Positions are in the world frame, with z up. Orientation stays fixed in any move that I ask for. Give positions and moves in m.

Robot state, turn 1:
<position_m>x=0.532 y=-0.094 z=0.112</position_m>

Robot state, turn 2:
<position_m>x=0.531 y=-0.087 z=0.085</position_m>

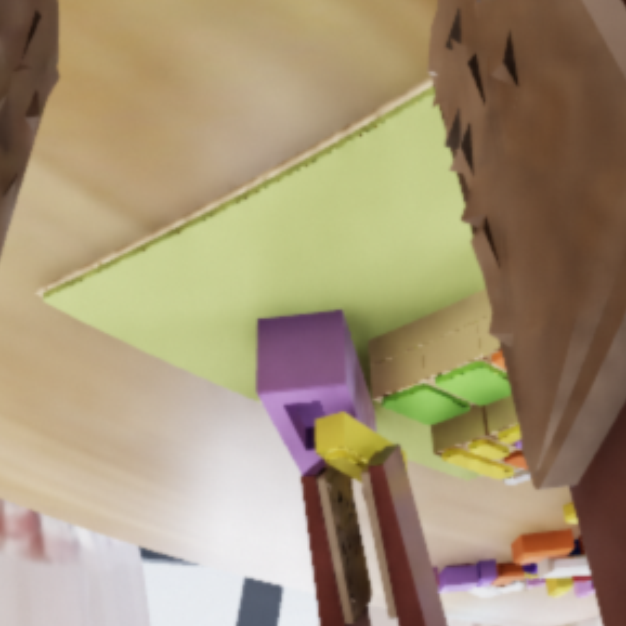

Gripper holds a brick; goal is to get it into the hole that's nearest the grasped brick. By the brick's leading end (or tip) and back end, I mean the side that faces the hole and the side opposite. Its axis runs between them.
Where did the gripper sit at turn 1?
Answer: x=0.532 y=-0.094 z=0.112

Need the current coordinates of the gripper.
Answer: x=0.531 y=-0.087 z=0.085
